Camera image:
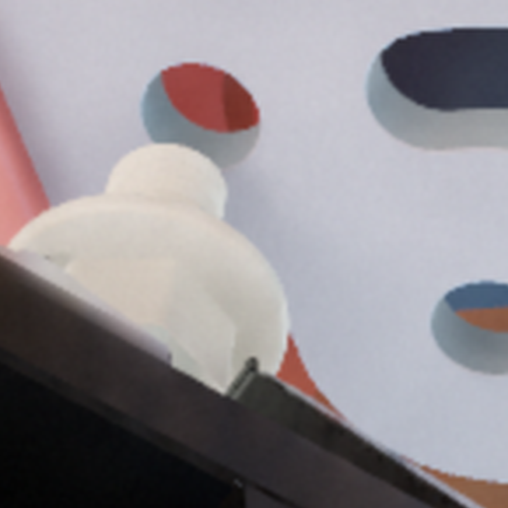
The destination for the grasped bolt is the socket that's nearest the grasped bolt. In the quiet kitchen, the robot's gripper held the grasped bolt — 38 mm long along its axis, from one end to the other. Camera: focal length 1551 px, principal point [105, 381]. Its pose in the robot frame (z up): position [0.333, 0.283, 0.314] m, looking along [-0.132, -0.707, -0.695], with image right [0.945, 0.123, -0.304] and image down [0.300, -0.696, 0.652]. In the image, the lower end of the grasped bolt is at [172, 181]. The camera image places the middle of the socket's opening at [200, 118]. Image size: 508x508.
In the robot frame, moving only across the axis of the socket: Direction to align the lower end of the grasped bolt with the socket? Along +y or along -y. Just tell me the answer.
+y

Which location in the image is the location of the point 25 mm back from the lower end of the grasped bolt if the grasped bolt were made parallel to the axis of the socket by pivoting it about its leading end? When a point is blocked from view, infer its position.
[111, 308]

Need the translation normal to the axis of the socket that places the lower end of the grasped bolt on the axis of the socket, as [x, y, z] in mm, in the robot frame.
[0.2, 2.8, 0.0]

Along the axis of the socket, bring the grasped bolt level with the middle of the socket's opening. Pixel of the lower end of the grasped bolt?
[195, 136]

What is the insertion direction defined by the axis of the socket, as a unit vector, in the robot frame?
[0.00, 0.00, -1.00]

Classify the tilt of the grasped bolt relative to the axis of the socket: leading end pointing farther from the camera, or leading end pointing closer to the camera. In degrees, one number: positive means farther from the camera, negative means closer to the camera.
2.8

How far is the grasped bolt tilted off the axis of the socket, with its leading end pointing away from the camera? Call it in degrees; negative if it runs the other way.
2.8

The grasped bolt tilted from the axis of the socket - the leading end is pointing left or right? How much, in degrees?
Left, 7.9 degrees

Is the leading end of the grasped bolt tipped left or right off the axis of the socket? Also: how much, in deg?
Left, 7.9 degrees

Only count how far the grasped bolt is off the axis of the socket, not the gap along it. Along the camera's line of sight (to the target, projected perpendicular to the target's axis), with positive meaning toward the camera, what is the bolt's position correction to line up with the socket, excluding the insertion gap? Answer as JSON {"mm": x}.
{"mm": 2.8}

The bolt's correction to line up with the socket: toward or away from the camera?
Toward

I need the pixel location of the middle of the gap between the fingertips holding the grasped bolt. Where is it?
[119, 361]

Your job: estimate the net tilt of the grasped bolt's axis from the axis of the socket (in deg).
8.4 degrees
